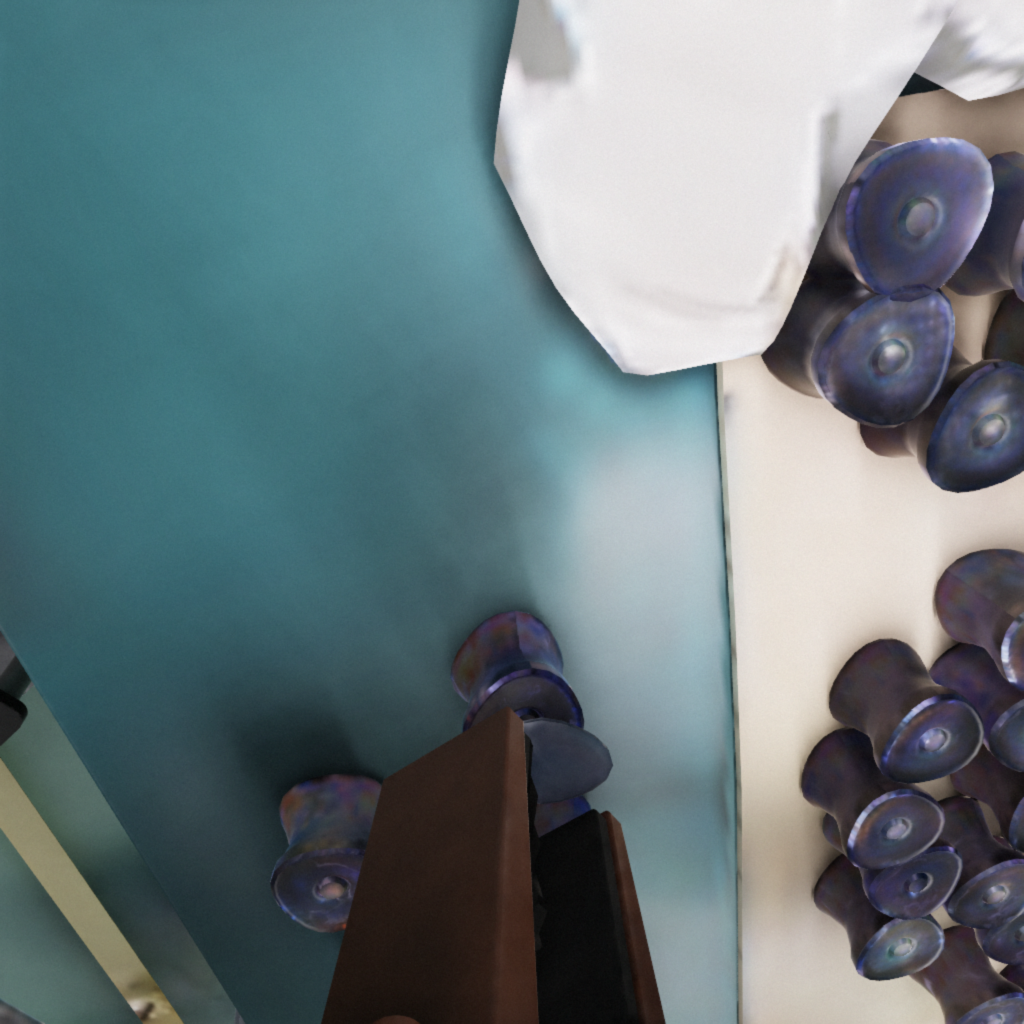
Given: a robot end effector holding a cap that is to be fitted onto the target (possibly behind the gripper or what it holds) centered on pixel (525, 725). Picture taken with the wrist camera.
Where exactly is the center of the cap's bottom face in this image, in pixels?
(551,759)

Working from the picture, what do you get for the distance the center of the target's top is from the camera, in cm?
14.8 cm

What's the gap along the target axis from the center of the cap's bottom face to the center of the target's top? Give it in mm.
9.8 mm

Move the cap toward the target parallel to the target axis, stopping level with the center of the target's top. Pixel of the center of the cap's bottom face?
(540,722)

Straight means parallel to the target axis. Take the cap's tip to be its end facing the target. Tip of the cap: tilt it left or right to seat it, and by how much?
Left by 12°
